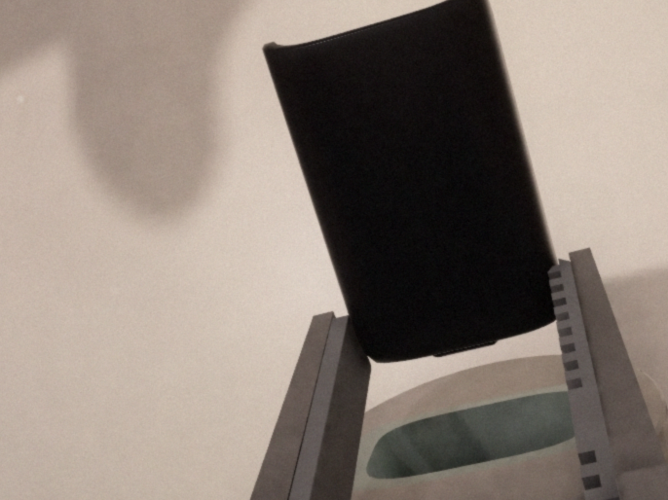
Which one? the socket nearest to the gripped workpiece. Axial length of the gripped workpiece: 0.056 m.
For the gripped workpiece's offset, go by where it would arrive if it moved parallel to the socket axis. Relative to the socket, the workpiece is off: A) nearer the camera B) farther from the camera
B
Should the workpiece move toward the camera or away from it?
toward
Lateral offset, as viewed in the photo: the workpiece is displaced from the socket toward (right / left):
Right
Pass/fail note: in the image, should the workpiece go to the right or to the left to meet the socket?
To the left
